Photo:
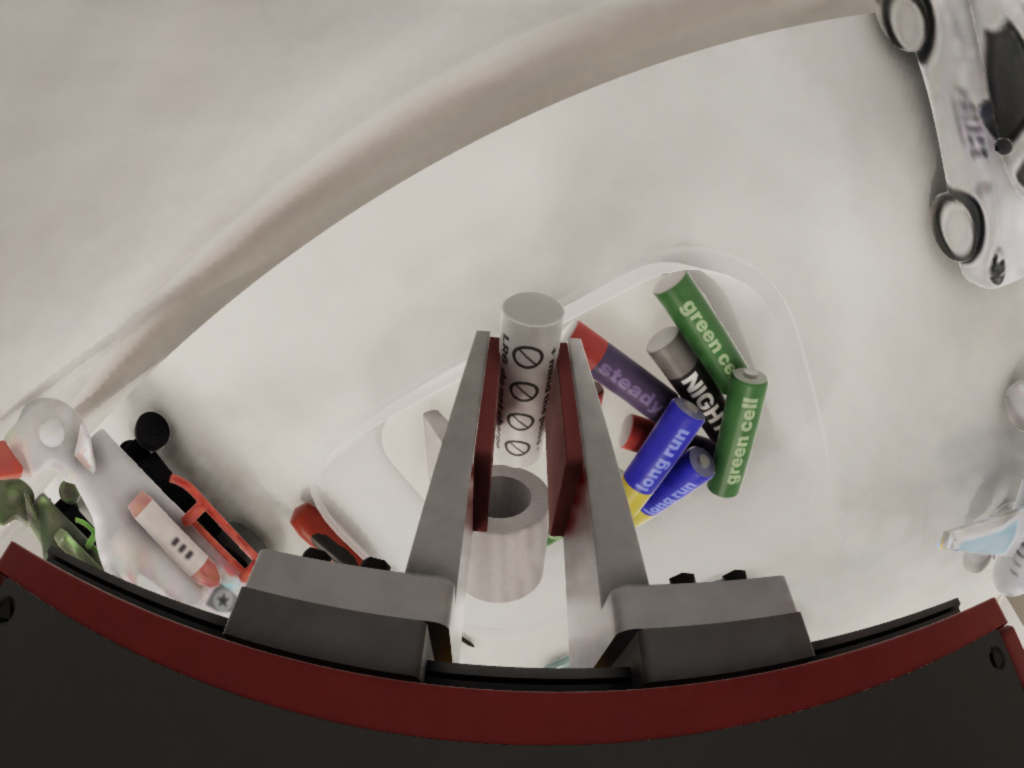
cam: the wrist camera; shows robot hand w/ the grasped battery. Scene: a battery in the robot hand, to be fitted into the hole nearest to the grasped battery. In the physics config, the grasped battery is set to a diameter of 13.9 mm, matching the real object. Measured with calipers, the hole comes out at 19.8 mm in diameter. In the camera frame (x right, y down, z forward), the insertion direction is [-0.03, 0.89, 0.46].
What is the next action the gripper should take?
Swing the battery's rear end 2.2° left and 14.4° to the far side, pivoting on its leading end. Move the battery 4.7 mm left. Then push it straight in.
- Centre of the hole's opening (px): (499, 496)
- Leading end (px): (516, 453)
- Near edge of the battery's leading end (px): (516, 471)
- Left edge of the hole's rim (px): (467, 494)
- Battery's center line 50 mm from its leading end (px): (533, 307)
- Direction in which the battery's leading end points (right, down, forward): [-0.07, 0.74, 0.67]
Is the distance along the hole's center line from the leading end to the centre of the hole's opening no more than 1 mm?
No
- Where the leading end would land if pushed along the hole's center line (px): (514, 495)
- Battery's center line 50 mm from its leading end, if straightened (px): (524, 284)
